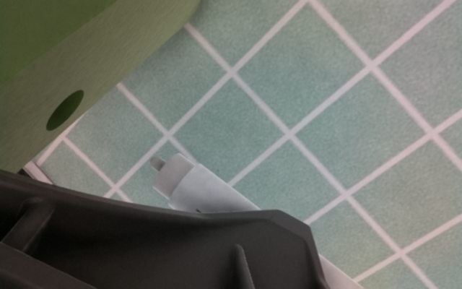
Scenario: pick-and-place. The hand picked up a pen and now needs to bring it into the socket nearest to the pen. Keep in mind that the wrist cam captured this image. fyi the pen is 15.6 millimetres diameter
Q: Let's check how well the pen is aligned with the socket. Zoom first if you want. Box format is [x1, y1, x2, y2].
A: [0, 0, 280, 280]
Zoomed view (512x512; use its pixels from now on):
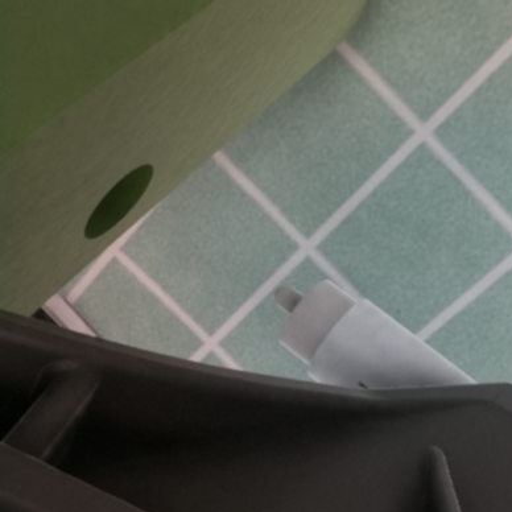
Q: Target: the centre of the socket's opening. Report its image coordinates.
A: (119, 201)
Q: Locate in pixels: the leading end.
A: (276, 289)
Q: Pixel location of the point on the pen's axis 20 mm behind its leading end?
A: (370, 361)
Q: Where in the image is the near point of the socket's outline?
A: (107, 192)
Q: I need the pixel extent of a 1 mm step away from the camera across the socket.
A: 1.7
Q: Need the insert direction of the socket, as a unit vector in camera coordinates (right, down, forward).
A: [-0.78, -0.63, -0.02]
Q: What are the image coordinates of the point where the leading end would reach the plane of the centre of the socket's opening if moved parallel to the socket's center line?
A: (131, 172)
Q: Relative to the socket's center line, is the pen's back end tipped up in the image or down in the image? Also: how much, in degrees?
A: up, 1.2°
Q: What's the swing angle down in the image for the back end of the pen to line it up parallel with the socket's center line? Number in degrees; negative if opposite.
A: 1.2
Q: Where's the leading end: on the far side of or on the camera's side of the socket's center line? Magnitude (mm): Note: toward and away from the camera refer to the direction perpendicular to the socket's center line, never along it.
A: camera's side, 5.9 mm
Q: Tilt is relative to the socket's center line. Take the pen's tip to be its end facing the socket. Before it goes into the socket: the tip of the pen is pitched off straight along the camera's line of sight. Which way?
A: Away from the lens
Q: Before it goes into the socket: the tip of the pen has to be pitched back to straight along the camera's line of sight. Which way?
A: Toward the lens
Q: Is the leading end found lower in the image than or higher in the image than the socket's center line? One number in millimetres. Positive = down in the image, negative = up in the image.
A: -5.1
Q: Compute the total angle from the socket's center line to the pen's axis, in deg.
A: 10.7°
